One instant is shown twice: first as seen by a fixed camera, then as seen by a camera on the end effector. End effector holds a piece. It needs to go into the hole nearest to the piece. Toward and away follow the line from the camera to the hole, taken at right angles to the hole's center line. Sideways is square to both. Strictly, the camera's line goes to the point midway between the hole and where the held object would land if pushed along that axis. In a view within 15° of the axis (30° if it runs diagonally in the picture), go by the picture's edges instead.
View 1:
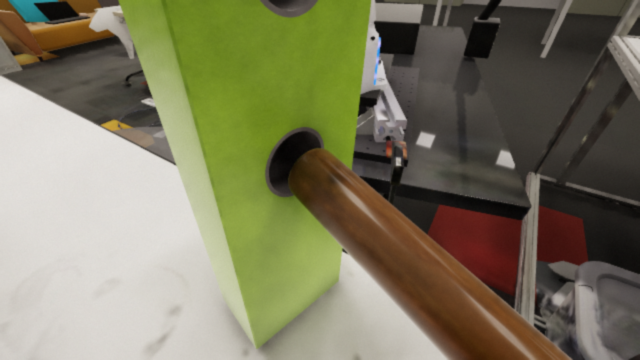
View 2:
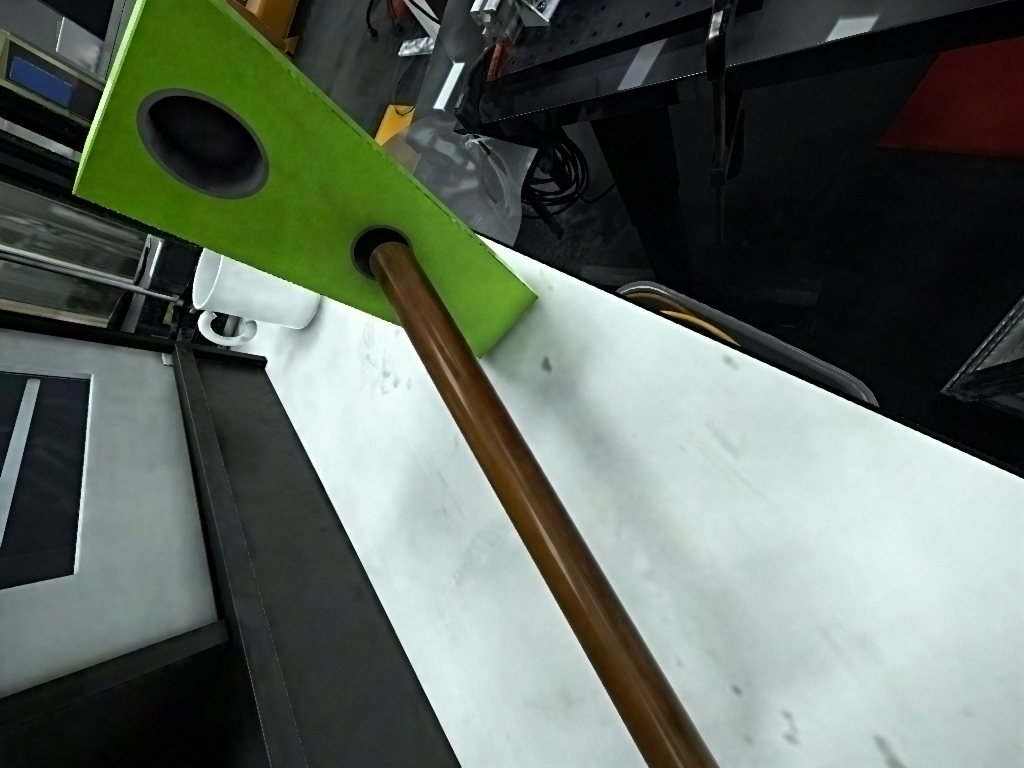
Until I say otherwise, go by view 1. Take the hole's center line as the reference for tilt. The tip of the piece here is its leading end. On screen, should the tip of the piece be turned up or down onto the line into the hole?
down

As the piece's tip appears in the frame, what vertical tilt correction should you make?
Tip tilted down

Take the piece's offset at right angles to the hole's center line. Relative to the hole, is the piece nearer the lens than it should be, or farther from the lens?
Farther

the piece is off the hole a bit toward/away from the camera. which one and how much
away, 1 mm
